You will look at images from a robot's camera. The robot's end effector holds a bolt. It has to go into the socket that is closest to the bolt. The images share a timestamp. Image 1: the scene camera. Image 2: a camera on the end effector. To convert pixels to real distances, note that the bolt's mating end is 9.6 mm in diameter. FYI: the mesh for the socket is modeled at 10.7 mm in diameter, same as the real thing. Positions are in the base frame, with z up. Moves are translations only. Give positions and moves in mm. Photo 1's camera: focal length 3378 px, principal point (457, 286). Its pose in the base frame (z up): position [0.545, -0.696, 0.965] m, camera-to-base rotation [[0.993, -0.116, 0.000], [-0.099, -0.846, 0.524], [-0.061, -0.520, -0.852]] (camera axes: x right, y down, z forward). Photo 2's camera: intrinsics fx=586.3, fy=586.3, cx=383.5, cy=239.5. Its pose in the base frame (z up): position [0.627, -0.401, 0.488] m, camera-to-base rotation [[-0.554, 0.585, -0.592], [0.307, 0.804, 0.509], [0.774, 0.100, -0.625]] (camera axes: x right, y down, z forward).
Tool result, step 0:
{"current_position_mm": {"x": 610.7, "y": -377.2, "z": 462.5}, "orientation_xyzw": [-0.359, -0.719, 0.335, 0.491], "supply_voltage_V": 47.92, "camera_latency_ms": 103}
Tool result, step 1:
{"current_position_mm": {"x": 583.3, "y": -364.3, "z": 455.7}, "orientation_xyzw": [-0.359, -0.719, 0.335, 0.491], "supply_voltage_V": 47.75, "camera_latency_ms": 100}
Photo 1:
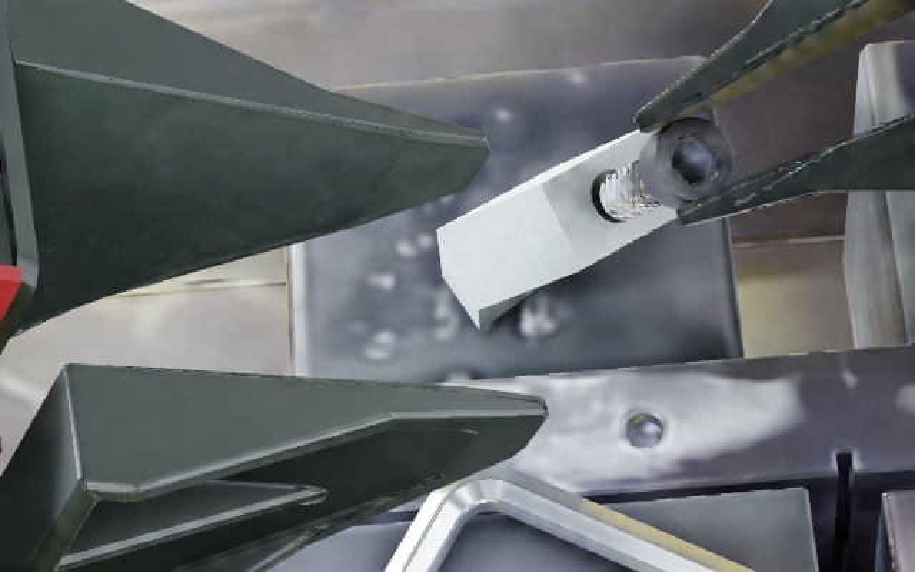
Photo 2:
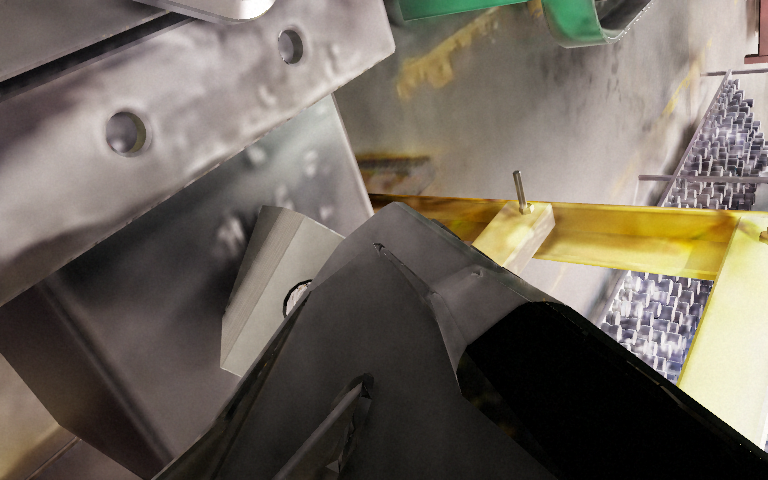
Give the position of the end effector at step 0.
{"x": 610.7, "y": -377.2, "z": 462.5}

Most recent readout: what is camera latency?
100 ms

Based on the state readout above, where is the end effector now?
{"x": 583.3, "y": -364.3, "z": 455.7}

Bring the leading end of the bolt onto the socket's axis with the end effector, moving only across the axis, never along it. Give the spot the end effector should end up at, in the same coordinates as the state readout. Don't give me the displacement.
{"x": 583.2, "y": -363.9, "z": 456.0}
